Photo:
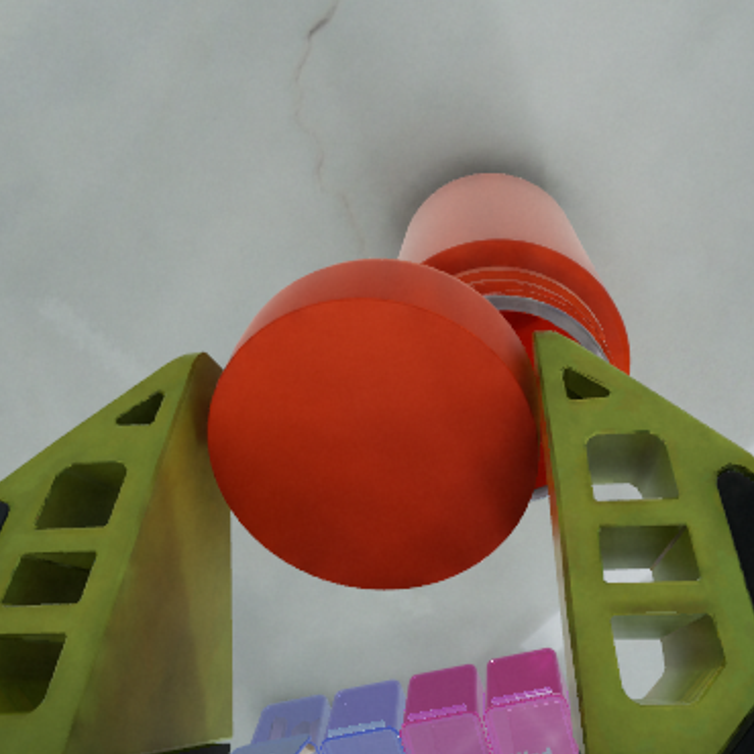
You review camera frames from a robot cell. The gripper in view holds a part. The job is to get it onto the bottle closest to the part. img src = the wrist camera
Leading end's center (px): (384, 396)
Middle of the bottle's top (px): (500, 405)
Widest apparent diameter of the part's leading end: 292 px
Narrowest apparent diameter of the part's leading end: 258 px
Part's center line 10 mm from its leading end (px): (377, 426)
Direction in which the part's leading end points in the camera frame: [0.10, -0.33, 0.94]
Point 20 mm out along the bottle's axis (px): (505, 460)
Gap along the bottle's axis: 8.3 mm
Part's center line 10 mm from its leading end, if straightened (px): (378, 422)
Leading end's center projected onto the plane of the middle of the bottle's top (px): (389, 377)
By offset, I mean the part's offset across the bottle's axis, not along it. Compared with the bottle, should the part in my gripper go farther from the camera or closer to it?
It should go farther from the camera.
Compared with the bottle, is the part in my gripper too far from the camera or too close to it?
It's too close to the camera.
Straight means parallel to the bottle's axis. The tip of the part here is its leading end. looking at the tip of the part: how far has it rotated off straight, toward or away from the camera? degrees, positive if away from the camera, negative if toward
-3°
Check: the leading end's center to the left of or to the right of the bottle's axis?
Left
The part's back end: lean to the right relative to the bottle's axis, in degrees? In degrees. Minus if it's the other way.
-1
